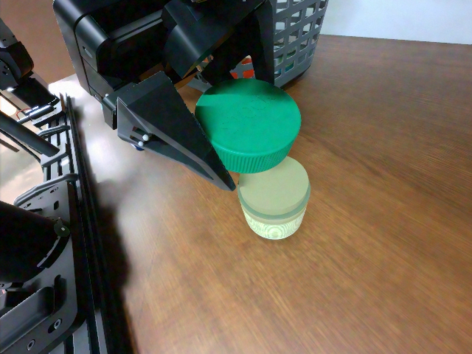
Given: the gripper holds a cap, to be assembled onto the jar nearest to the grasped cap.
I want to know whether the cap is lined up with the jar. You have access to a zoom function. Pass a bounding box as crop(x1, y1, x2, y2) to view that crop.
crop(170, 90, 330, 250)
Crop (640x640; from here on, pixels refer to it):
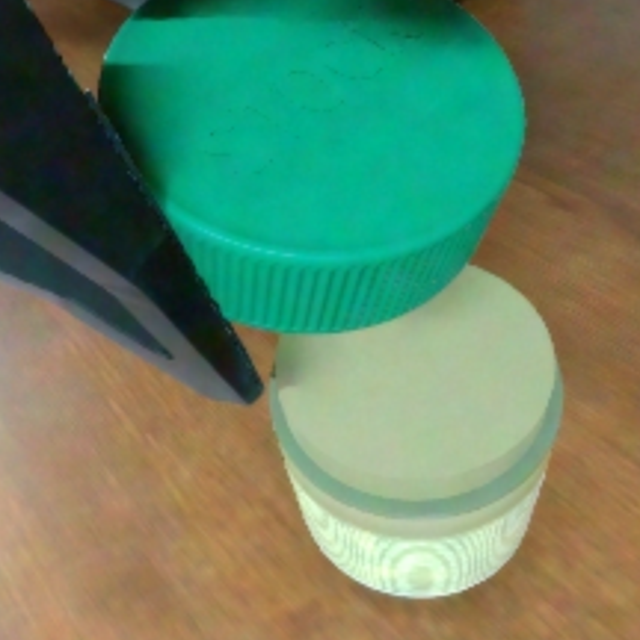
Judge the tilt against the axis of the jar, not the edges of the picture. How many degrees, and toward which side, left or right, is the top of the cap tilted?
13 degrees, right
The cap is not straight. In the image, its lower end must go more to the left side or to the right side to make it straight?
right
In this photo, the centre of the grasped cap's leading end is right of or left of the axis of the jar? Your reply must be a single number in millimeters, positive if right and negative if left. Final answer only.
-17
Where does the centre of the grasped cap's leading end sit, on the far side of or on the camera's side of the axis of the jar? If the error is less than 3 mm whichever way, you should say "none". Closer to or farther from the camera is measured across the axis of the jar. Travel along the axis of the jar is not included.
Far side
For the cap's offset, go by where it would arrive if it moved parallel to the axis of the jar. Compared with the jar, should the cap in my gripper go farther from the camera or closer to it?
It should go closer to the camera.
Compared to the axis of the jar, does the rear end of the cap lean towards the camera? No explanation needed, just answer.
Yes
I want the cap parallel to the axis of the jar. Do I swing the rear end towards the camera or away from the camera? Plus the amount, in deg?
10° away
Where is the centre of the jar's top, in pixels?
(408,354)
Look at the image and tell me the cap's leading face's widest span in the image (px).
375
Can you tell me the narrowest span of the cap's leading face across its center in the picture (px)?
289
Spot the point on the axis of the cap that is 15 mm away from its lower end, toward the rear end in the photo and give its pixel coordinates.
(310,107)
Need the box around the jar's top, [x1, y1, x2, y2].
[274, 255, 554, 479]
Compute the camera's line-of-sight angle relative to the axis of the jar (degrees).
36
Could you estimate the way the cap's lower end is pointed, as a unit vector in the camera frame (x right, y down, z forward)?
[-0.04, 0.45, 0.89]
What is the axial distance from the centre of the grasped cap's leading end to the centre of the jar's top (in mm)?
44
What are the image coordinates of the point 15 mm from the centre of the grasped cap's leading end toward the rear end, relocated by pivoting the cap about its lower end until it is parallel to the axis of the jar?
(288,98)
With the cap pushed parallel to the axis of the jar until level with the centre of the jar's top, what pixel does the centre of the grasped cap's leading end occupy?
(327,322)
